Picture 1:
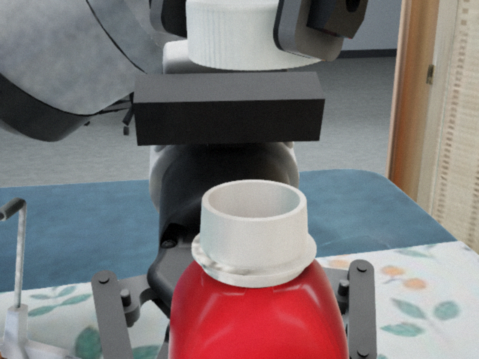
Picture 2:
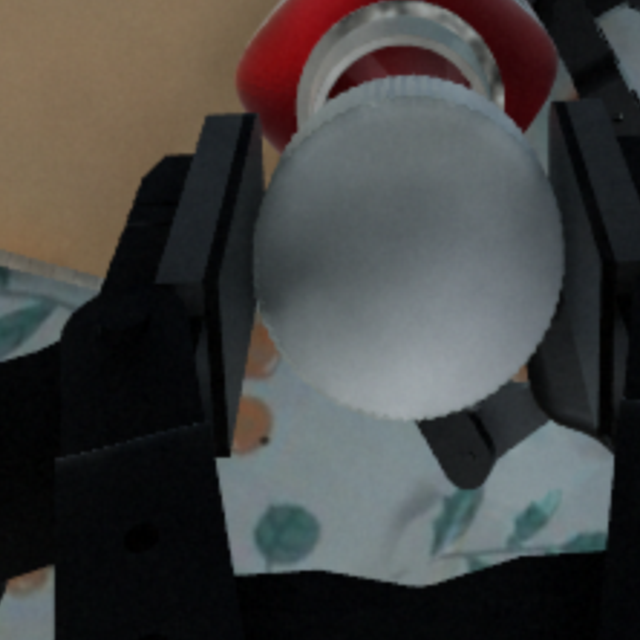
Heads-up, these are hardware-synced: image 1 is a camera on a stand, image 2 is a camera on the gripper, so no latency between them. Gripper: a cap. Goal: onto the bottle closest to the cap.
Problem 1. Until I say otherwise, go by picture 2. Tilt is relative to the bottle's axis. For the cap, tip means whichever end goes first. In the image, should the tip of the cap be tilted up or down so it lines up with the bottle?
up
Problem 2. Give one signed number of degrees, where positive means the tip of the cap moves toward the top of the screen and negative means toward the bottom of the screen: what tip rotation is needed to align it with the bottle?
3
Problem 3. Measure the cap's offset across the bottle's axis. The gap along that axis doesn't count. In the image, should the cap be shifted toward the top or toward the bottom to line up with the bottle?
Toward the top
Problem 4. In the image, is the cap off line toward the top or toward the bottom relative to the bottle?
Toward the bottom
